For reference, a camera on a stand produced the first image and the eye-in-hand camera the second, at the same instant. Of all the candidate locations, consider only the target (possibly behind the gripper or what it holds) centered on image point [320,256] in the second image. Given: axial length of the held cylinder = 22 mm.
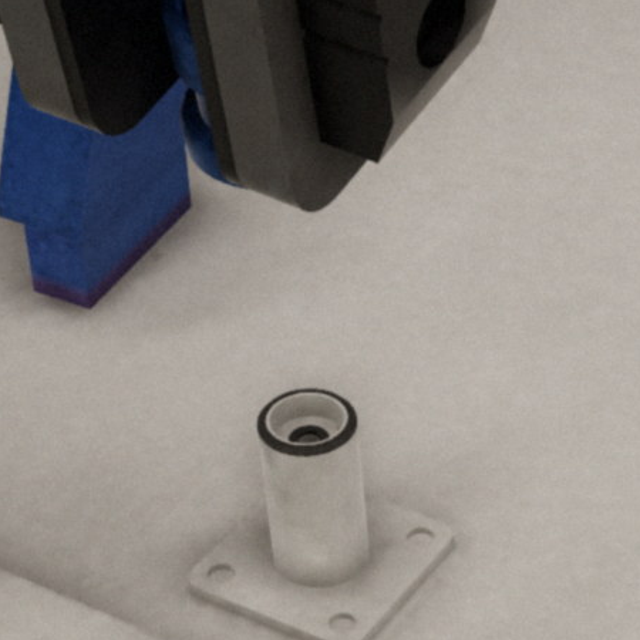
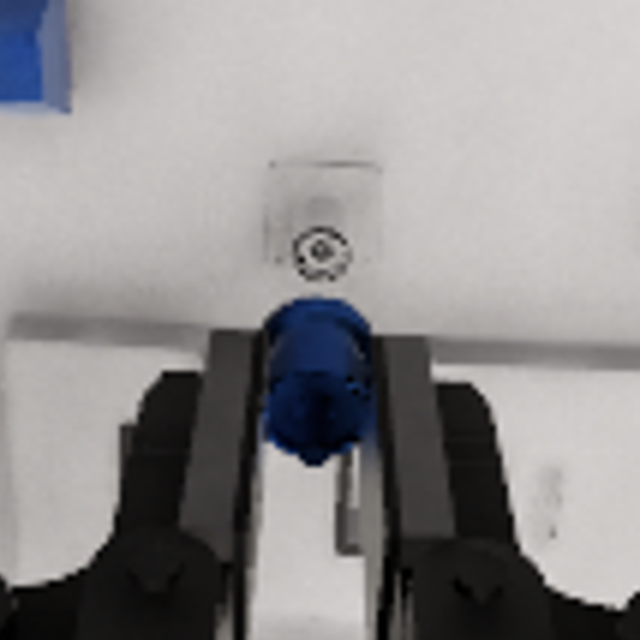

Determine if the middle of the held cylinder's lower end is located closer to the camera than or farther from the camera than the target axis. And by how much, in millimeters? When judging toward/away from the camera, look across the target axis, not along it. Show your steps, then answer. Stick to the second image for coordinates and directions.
The second image: leading end at x=315, y=342, target at x=320, y=256
The first image: leading end at x=278, y=130, target at x=306, y=418
Let g be the gap along the axis, d the offset away from the second image's camera, and s the offset to the right in the second image
s ≈ 0.0 mm
In the second image it looks 10.6 mm out along the axis: 0.36 g + 0.93 d = 10.6
In the first image it looks 22.6 mm out along the axis: 0.77 g - 0.5 d - 0.4 s = 22.6
Solving: g = 29.4 mm, d = 0.0 mm
Final answer: 0.0 mm
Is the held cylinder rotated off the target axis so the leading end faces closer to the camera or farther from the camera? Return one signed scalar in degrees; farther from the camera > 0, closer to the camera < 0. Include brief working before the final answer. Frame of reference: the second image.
If it were straight, the held cylinder would be seen about 25° from end-on
It's seen about 34° from end-on
Its tail end leans 34 - 25 = 9° farther from the camera, so its leading end points closer to the camera
Final answer: -9
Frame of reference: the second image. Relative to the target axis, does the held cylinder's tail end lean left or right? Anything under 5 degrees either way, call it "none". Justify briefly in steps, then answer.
Leading end at x=315, y=342
20 mm back along its center line: x=313, y=443
If it were straight, that would be at x=309, y=417
The difference has a component of 6.0 px right
At about 9.07 px/mm, that's 6.0 / 9.07 = 0.7 mm
Its tail end leans asin(0.7 / 20) = 2° that way, so its leading end points left
Final answer: none
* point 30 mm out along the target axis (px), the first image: x=277, y=124
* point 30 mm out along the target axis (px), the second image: x=314, y=343
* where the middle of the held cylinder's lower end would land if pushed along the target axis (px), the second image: x=321, y=257
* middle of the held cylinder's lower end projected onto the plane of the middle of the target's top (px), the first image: x=305, y=419
